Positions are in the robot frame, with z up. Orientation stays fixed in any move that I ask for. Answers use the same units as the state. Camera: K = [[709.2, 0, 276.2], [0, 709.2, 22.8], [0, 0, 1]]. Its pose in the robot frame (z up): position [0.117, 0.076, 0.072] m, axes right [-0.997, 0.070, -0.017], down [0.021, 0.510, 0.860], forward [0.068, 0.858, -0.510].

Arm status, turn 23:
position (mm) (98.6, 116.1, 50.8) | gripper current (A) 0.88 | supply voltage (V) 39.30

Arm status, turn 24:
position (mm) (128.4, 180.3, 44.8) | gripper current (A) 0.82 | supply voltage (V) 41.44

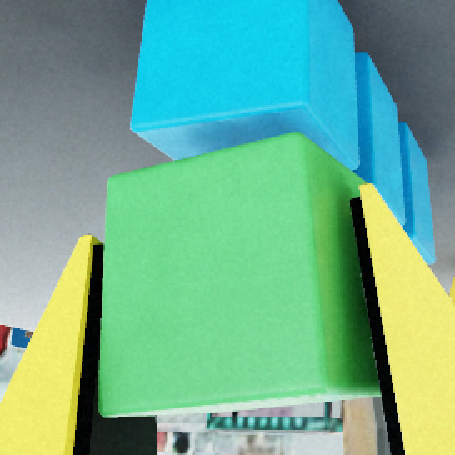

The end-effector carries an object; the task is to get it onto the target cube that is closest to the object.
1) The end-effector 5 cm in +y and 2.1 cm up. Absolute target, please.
(128.4, 230.3, 65.8)
